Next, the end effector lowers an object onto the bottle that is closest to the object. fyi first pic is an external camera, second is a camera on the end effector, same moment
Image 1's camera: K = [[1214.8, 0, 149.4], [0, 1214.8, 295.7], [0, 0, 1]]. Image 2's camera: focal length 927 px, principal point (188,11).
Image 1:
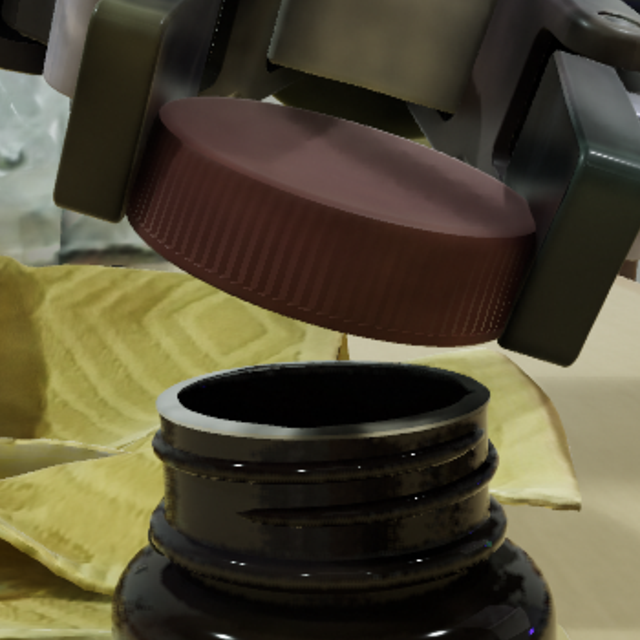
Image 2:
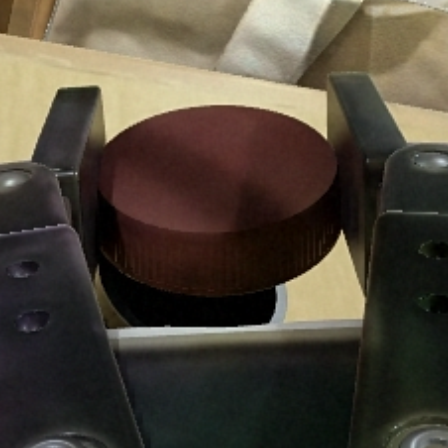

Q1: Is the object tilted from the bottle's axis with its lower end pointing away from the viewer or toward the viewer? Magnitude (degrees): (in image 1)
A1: 12 deg away
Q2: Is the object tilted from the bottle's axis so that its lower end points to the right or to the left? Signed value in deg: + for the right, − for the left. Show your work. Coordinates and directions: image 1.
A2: Lower end at (317,255)
10 mm back along its center line: (346,165)
If it were straight, that would be at (314,159)
The difference has a component of 31.9 px to the right
At about 9.87 px/mm, that's 31.9 / 9.87 = 3.2 mm
Its top leans asin(3.2 / 10) = 19° that way, so its lower end points to the left
Answer: -19
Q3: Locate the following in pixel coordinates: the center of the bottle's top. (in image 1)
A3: (320,391)
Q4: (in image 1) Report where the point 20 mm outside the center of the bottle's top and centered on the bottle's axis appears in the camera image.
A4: (312,202)
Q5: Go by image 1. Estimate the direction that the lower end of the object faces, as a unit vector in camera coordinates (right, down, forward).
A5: [-0.24, 0.90, 0.36]
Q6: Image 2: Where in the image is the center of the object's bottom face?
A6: (217,215)
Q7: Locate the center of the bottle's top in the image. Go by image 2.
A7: (194,272)
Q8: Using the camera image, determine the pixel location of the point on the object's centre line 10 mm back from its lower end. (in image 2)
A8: (215,164)
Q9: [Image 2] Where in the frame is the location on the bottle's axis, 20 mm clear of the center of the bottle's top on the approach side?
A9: (229,192)
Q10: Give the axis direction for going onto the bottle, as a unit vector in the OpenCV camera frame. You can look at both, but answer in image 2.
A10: [-0.29, 0.81, 0.51]
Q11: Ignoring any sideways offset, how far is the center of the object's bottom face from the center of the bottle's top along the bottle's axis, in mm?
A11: 14.5 mm
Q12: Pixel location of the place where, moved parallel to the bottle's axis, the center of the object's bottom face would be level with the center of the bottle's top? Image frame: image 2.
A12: (192,273)
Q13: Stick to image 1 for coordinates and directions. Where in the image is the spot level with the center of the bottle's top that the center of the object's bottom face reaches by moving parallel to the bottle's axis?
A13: (323,391)
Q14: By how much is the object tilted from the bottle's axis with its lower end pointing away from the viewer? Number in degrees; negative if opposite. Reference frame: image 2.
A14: -4
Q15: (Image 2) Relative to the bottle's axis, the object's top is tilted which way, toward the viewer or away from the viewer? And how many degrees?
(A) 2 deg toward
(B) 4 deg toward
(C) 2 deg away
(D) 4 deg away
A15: D
